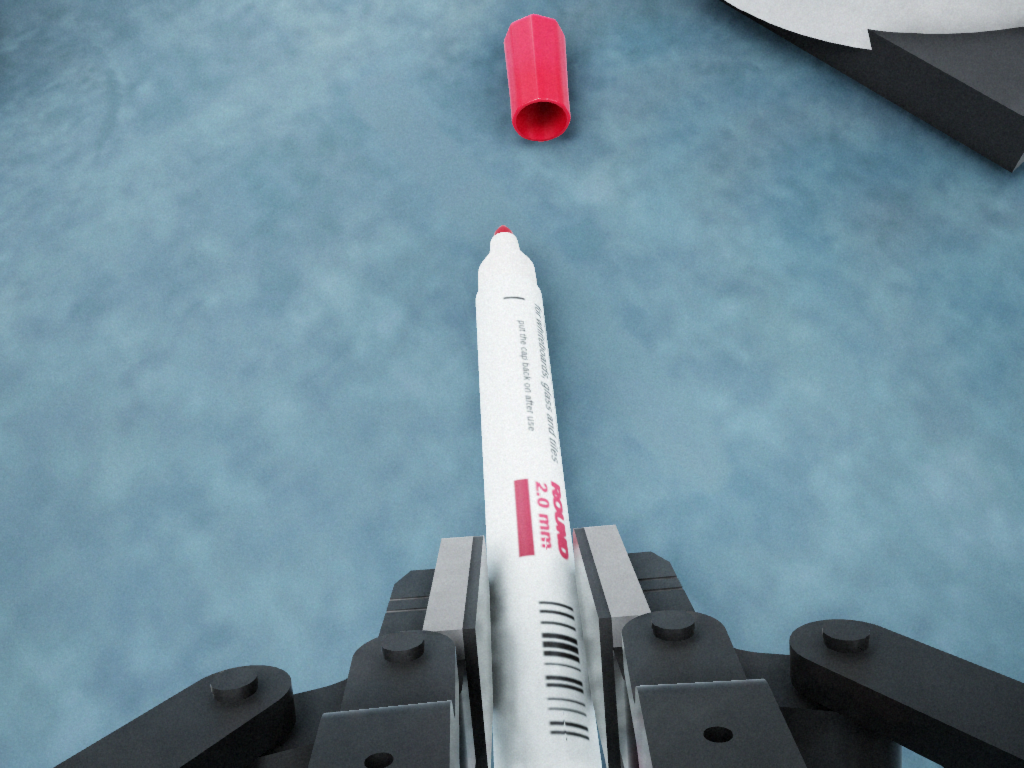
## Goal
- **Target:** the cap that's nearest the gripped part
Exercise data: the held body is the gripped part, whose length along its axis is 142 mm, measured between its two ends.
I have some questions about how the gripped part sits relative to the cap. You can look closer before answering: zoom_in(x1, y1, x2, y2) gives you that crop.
zoom_in(280, 0, 710, 430)
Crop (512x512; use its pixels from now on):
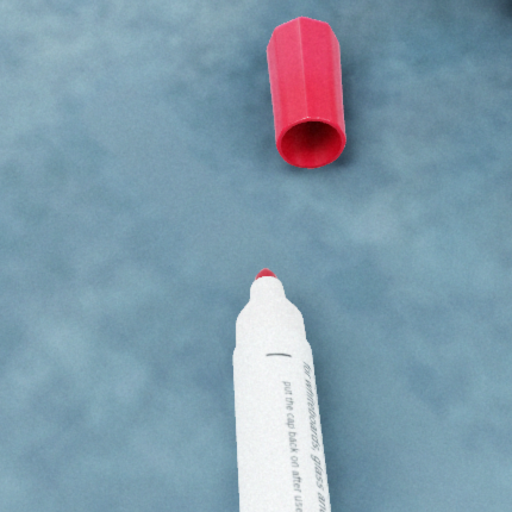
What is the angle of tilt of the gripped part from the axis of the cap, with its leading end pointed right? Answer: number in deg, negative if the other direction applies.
-1
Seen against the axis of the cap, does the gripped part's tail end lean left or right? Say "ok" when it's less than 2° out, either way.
ok
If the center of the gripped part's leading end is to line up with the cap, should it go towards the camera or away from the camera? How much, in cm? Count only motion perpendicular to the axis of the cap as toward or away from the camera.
away, 0.47 cm
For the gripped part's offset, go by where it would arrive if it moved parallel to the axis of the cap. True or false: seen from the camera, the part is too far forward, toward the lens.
True
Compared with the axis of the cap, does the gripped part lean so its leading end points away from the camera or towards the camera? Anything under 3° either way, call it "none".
away
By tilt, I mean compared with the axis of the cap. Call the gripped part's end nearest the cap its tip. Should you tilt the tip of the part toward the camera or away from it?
toward
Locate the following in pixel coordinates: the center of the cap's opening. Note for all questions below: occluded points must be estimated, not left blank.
[311, 144]
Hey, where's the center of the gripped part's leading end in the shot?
[265, 271]
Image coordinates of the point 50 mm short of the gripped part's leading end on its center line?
[280, 448]
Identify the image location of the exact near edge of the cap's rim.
[310, 121]
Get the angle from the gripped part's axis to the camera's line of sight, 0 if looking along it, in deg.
36°
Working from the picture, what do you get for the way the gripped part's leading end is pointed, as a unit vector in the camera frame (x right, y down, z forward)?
[-0.06, -0.71, 0.70]
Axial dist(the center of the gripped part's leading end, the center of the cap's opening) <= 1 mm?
no
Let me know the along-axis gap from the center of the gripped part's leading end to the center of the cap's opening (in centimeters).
3.86 cm
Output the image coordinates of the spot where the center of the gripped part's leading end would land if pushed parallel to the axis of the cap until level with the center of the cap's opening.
[257, 132]
